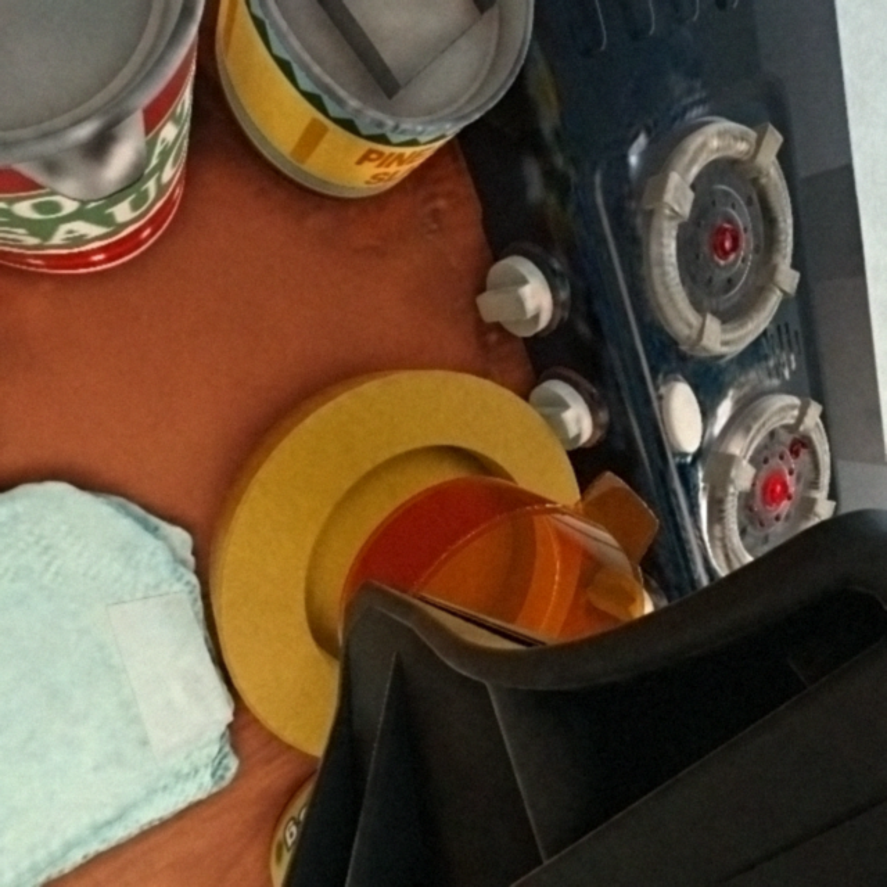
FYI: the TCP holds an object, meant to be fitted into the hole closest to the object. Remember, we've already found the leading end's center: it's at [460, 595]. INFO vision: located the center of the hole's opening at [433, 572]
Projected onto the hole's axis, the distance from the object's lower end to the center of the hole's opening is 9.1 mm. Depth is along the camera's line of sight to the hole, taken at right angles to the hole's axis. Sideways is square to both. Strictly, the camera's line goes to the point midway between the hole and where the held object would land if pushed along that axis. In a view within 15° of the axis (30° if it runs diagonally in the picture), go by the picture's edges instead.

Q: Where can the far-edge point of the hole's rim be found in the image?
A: [509, 630]
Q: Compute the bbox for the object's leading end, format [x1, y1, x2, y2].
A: [337, 476, 559, 708]
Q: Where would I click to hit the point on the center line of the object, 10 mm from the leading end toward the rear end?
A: [475, 610]
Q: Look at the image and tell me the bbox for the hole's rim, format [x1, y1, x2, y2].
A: [304, 444, 535, 696]
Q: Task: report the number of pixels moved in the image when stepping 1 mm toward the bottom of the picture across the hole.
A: 3.0
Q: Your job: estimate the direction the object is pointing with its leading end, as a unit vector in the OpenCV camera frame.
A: [-0.45, -0.21, 0.87]
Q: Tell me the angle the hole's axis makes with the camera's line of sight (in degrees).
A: 35
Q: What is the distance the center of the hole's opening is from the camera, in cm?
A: 18.0 cm
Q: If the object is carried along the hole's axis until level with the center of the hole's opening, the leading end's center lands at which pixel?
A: [447, 585]
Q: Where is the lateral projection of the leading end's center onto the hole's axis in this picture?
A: [446, 581]
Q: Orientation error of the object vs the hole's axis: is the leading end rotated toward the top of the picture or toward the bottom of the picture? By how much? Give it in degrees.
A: 5° up
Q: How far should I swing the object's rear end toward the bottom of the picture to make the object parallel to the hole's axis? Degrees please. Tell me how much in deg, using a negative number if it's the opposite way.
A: -5
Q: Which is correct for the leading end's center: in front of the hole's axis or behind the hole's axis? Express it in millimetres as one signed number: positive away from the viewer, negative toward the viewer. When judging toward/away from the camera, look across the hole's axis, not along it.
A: 7.8
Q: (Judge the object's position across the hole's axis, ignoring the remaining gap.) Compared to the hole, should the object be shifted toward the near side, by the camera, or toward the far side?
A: Toward the near side, 7.8 mm.
